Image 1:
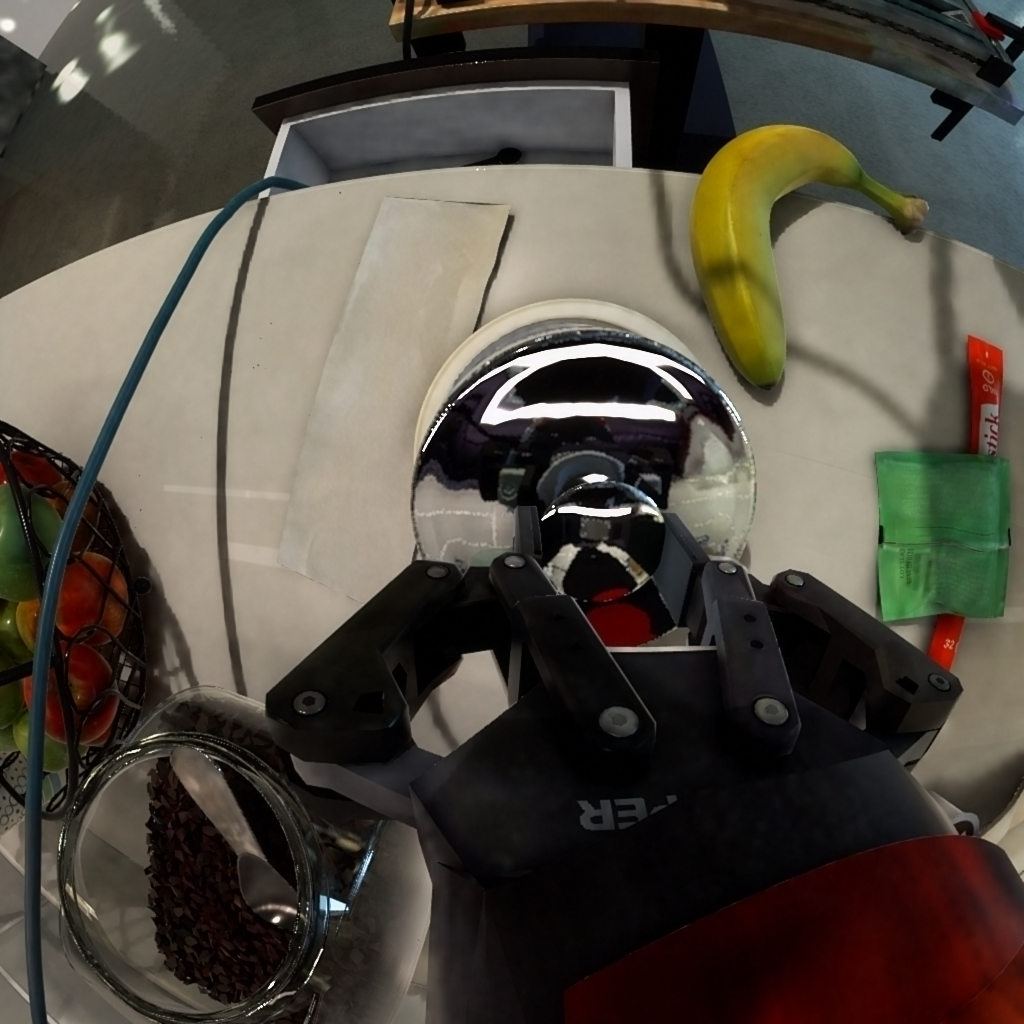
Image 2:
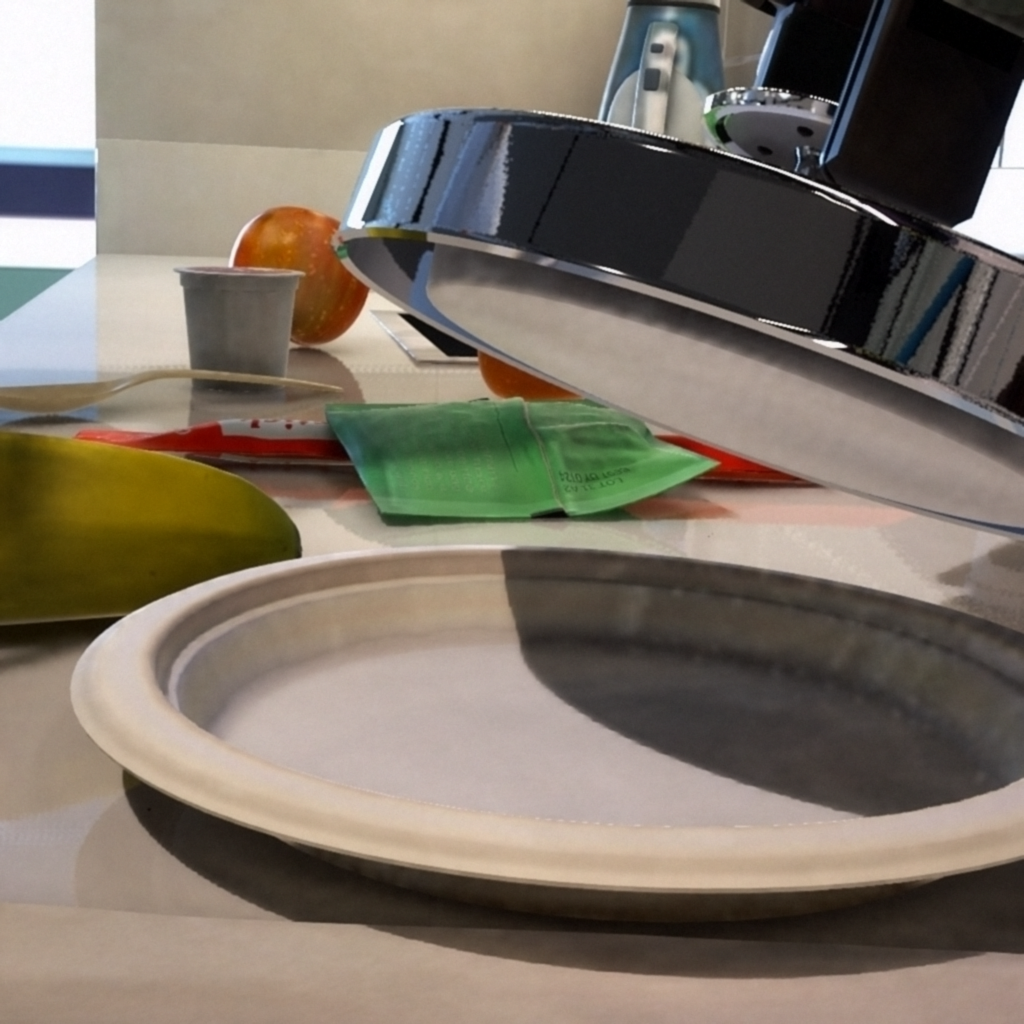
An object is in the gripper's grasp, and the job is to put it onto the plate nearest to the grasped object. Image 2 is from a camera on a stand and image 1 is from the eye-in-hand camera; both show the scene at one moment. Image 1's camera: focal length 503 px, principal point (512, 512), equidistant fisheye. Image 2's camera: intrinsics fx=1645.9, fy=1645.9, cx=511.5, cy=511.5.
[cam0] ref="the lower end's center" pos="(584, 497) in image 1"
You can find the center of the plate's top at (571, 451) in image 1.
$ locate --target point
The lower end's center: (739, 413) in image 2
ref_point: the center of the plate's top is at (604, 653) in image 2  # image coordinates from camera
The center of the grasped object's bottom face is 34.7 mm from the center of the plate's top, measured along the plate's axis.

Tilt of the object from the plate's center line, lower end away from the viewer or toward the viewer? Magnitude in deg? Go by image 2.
15° toward
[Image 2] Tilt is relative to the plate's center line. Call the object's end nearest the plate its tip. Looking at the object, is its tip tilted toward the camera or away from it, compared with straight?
toward
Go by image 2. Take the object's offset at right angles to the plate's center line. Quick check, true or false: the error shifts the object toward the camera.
False
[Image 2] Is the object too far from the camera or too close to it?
Too far from the camera, by 13.0 mm.
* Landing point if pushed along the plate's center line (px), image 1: (585, 497)
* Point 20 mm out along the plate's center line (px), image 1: (570, 447)
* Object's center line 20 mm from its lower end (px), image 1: (591, 517)
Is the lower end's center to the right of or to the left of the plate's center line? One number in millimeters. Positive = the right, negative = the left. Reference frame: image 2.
17.6
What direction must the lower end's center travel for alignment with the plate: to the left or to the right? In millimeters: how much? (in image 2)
17.6 mm left
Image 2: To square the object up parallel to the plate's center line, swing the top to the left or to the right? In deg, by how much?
17° left
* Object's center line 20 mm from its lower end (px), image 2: (785, 288)
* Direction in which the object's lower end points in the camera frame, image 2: [-0.35, 0.94, -0.03]
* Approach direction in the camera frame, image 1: [0.15, -0.03, 0.99]
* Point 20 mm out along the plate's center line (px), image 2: (612, 519)
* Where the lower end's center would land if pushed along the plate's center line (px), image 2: (723, 637)
